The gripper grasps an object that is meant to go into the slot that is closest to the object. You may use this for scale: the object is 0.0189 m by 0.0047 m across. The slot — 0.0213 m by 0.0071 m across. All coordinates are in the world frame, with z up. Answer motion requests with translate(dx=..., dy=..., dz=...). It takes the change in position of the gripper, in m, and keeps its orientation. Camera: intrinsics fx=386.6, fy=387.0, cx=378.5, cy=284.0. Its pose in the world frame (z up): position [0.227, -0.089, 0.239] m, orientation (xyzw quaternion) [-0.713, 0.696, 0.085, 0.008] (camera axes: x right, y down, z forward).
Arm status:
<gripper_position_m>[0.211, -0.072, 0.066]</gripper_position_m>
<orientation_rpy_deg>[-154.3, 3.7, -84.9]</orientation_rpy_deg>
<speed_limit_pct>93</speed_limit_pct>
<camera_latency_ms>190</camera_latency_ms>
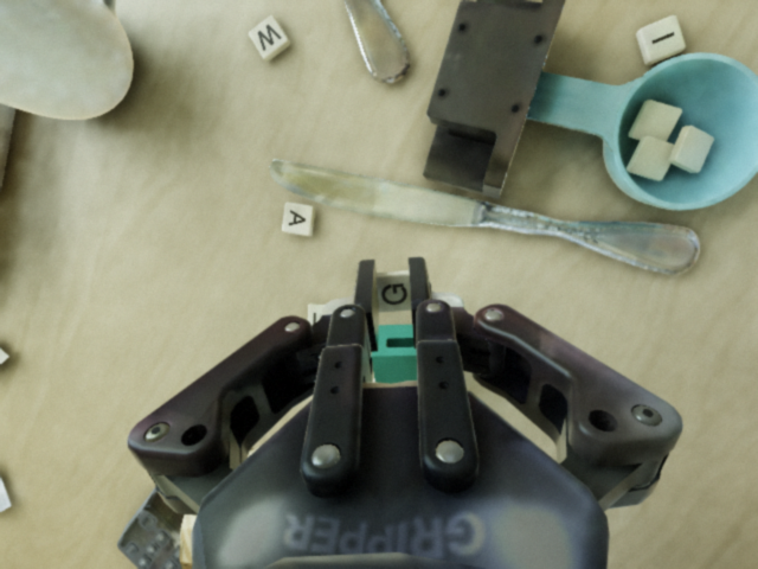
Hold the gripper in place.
translate(dx=0.000, dy=0.000, dz=0.000)
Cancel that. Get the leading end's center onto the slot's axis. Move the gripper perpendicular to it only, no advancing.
translate(dx=0.003, dy=-0.003, dz=-0.006)
